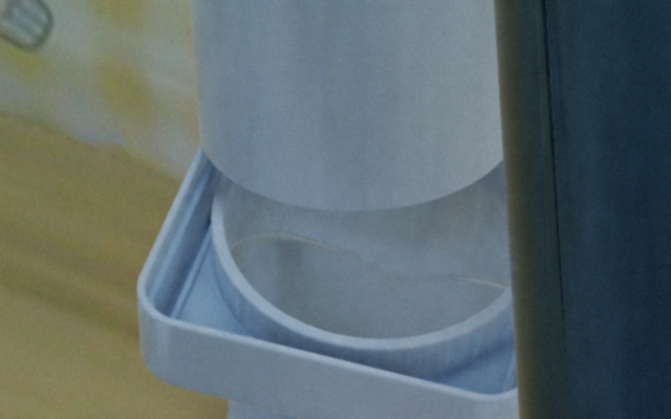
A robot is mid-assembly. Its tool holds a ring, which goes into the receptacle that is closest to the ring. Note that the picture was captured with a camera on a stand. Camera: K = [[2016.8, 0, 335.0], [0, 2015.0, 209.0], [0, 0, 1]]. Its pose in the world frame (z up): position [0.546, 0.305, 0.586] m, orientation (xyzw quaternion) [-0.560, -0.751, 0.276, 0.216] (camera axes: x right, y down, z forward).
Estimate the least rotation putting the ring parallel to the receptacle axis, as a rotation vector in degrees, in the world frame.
[-6, 14, 0]
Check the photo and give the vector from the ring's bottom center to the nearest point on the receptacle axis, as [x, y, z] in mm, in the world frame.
[10.2, 10.4, 0.0]
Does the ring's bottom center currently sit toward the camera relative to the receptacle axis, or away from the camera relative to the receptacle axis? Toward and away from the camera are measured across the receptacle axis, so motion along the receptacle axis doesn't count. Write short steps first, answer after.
Bottom at [357, 122], receptacle at [383, 192]
Gap along the axis ≈ 13.3 mm
Pushed straight in, it lands at [356, 156]
Its miss has a component of 35.0 px away from the camera
Scale that way ≈ 2.82 px/mm
Offset = 35.0 / 2.82 = 12.4 mm
Answer: Away
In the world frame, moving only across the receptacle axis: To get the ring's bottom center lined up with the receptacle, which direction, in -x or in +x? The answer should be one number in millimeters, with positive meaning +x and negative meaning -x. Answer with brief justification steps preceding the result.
Move right ≈ 7.6 mm, along [-0.24, 0.97, 0.00]
Move away from the camera ≈ -12.4 mm, along [-0.97, -0.24, 0.00]
x: 7.6 × -0.24 + -12.4 × -0.97 = 10.2 mm
Answer: 10.2
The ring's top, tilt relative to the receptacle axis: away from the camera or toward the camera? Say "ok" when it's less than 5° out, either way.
Away
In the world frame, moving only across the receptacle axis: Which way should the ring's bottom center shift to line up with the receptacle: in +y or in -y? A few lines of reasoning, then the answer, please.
Move right ≈ 7.6 mm, along [-0.24, 0.97, 0.00]
Move away from the camera ≈ -12.4 mm, along [-0.97, -0.24, 0.00]
y: 7.6 × 0.97 + -12.4 × -0.24 = 10.3 mm
Answer: +y
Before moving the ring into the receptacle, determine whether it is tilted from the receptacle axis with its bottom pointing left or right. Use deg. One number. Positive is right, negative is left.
3
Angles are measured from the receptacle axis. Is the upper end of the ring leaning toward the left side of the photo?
Yes
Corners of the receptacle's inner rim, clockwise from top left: [266, 13], [611, 87], [521, 404], [131, 308]
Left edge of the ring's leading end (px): [199, 122]
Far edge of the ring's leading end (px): [363, 43]
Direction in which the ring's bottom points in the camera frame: [0.02, 0.83, 0.56]
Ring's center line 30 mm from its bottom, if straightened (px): [360, 39]
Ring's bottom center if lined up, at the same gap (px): [385, 158]
